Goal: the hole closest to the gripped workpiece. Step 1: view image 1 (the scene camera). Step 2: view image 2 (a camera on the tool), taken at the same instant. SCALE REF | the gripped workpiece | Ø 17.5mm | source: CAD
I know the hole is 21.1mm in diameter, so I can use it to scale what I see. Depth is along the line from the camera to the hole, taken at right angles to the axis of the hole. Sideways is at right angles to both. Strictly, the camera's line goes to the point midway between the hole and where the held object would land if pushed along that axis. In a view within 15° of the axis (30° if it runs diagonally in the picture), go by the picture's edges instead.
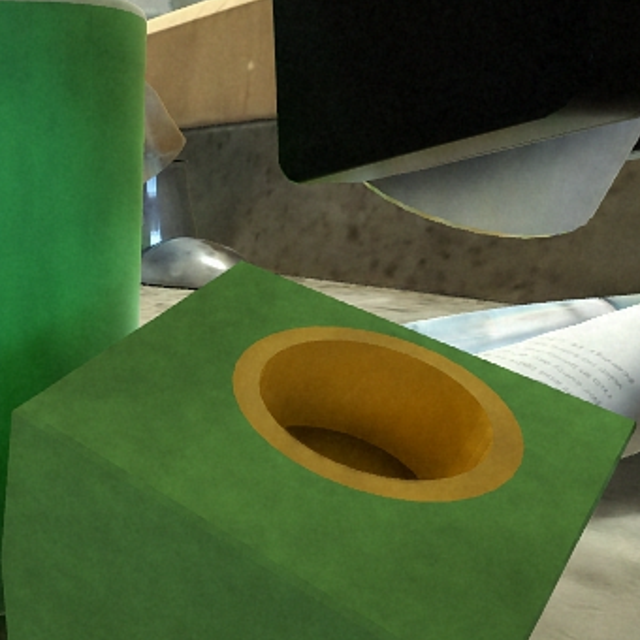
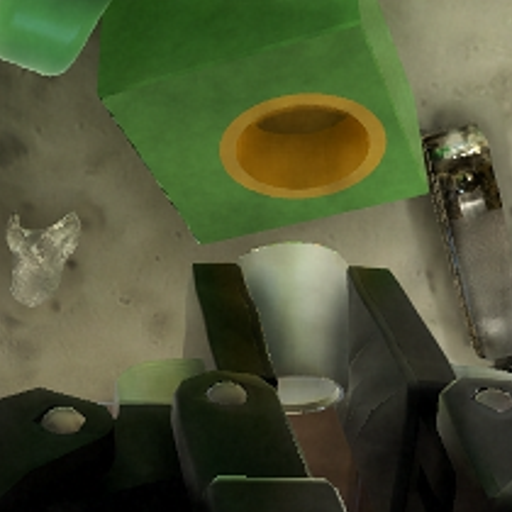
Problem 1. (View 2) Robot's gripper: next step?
Swing the gripped workpiece's tail end 4.4° closer to the camera, pivoting on its leading end. Shift the gripped workpiece 3.4 mm right. Then slide it straight in.
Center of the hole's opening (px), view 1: (372, 402)
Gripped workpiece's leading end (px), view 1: (460, 179)
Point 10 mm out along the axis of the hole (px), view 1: (414, 311)
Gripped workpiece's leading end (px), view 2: (288, 270)
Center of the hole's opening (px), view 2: (302, 148)
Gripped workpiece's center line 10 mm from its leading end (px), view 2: (292, 331)
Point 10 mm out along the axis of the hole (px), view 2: (306, 198)
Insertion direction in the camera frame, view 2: [0.03, -0.79, 0.61]
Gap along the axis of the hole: 22.6 mm
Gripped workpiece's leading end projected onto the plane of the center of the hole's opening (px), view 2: (280, 152)
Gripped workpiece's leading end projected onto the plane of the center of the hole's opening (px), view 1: (352, 416)
